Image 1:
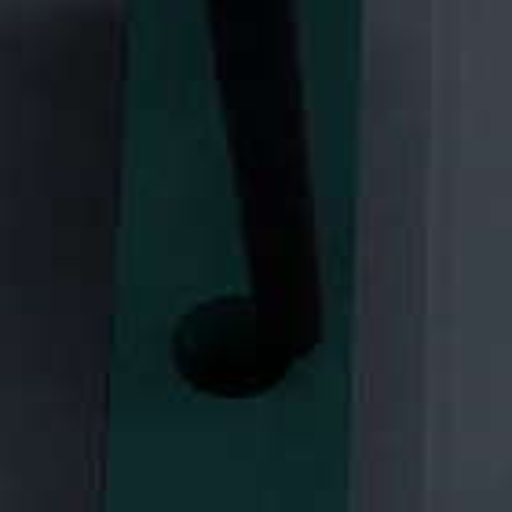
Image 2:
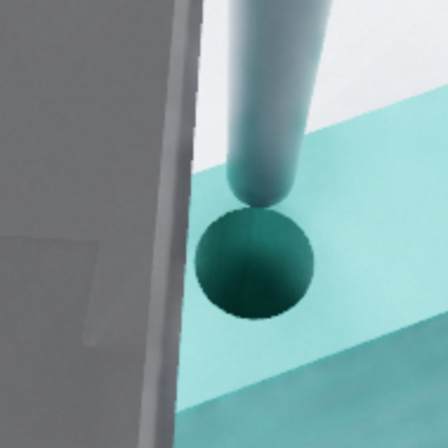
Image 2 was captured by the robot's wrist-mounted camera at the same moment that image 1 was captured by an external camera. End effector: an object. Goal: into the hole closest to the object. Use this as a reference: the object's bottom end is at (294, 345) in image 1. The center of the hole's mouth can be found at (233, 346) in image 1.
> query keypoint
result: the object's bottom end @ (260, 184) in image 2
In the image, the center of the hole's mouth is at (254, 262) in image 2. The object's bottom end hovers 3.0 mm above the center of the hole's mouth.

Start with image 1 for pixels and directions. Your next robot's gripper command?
Tilt the object's back end 5.4 degrees right and 2.9 degrees toward the camera, pivoting on its leading end. Move the object 3.9 mm left and 1.9 mm away from the camera. Then push it straight in.
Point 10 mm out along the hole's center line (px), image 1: (234, 257)
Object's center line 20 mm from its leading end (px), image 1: (268, 149)
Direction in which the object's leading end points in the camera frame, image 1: [0.07, 0.63, 0.77]
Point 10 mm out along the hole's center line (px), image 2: (261, 203)
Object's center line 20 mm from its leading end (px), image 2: (270, 84)
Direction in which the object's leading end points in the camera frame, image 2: [-0.06, 0.41, 0.91]
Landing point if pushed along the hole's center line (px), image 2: (258, 202)
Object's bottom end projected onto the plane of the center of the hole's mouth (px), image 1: (293, 372)
